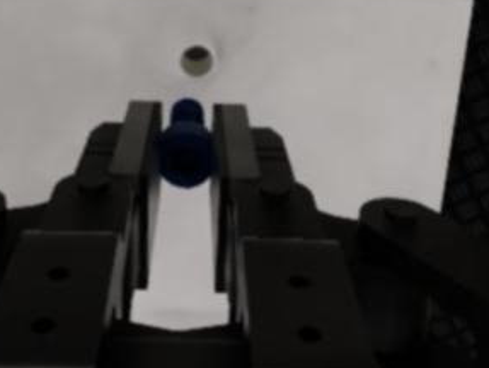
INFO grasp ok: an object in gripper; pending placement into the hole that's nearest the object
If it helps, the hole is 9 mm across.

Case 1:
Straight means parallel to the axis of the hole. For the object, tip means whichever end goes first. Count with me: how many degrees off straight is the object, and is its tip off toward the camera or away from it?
2 degrees, away from the camera.
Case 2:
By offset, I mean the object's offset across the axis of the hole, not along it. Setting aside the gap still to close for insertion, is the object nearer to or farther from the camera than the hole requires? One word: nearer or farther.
farther
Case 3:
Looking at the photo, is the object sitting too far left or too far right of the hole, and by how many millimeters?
Too far left, 2.7 mm
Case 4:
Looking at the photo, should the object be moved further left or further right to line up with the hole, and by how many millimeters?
Further right, 2.7 mm
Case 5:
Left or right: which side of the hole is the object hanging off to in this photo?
left
